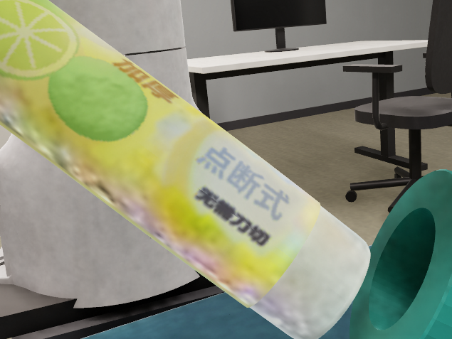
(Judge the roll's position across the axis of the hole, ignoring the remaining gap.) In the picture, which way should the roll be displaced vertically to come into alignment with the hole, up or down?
Up
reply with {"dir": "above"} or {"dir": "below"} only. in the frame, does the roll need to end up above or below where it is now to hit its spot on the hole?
{"dir": "above"}
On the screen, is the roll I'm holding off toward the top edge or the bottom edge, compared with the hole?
bottom
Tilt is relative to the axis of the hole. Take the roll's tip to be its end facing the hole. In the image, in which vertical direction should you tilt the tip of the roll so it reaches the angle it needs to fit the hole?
Up
